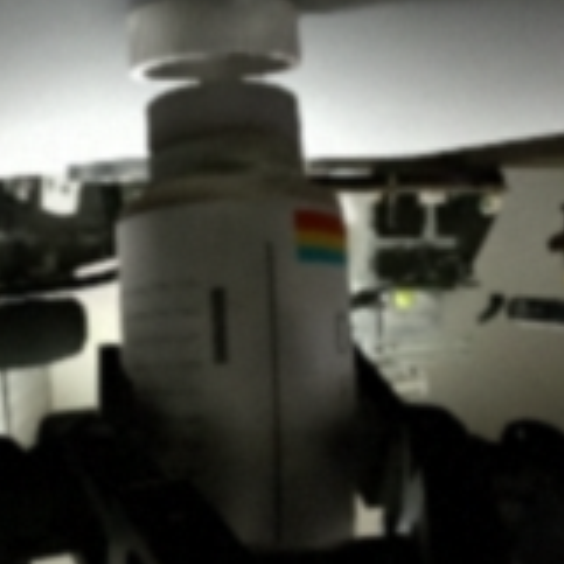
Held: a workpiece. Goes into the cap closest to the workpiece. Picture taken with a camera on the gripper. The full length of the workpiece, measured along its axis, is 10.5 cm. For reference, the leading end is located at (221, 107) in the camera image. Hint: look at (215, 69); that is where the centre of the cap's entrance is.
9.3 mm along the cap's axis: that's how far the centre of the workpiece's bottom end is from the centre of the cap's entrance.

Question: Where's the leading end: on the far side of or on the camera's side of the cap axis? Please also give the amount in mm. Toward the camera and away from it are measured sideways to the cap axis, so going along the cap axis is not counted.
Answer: Unclear from this view: probably between 17.0 mm to the camera's side and 4.0 mm to the far side. I'd look again from closer, or from another side.

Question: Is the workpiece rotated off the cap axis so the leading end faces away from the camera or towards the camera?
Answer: away

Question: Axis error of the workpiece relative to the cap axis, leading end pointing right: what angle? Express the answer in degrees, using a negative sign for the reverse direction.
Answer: -0.6

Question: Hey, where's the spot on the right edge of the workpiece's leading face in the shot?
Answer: (298, 103)

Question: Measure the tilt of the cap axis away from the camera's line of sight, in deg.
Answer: 80.3

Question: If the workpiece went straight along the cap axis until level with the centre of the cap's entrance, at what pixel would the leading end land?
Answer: (218, 67)
